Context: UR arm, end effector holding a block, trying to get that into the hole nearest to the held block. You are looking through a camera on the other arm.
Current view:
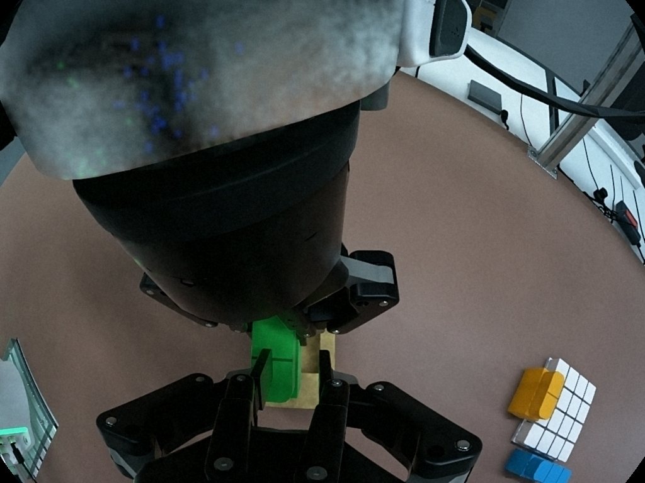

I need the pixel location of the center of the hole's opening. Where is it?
x=303, y=340
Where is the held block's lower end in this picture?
x=282, y=350
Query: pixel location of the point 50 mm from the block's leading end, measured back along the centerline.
x=273, y=358
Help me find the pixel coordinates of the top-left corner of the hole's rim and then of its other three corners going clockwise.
x=287, y=307, x=320, y=307, x=319, y=373, x=285, y=372
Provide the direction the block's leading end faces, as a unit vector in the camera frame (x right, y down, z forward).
[-0.02, 0.30, 0.95]
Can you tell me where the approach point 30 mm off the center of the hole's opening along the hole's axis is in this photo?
x=301, y=339
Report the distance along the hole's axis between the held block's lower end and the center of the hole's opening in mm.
Unclear when looking along the axis: about 16 to 43 mm. A look from the side would help.
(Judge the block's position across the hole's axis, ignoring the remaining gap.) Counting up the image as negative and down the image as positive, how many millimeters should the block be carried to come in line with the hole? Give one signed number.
-10.7 mm
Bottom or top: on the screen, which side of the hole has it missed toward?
bottom
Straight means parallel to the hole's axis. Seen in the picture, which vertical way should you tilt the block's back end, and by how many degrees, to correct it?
Up, 5°
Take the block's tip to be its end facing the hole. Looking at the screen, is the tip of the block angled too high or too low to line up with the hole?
Too high
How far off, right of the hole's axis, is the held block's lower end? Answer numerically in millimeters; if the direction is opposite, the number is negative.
-15.8
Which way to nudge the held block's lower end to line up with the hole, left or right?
Right
